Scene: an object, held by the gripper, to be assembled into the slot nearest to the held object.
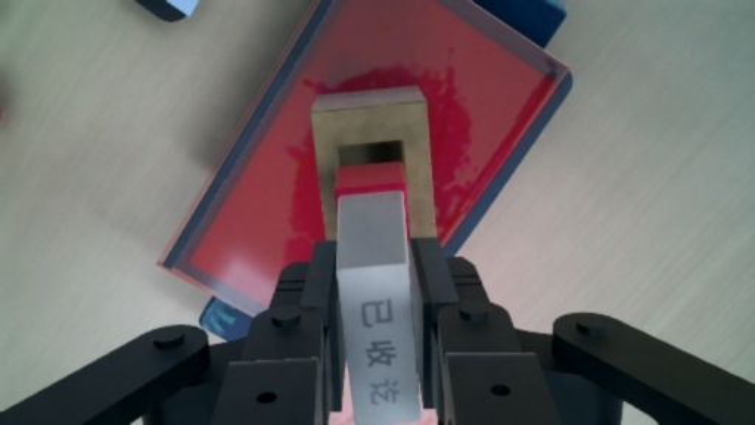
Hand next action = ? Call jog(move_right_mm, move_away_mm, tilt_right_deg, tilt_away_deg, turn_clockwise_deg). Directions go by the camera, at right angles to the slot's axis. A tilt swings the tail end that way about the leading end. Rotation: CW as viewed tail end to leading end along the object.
jog(0.0, -4.2, 0, -2, 0)

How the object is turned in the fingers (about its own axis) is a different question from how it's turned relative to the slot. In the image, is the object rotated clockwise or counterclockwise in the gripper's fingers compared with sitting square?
counterclockwise

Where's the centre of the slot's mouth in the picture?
(374, 212)

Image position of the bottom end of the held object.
(375, 229)

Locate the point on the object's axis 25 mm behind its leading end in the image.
(377, 265)

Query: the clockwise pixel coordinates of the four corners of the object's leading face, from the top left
(337, 166), (401, 160), (412, 287), (351, 293)

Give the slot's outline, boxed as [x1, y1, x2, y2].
[332, 139, 414, 281]

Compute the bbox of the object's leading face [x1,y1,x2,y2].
[337, 160, 412, 293]

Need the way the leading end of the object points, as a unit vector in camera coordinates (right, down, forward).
[-0.02, -0.33, 0.95]

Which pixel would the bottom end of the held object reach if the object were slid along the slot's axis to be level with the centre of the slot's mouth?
(375, 227)

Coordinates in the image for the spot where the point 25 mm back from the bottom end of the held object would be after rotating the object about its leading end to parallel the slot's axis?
(377, 262)
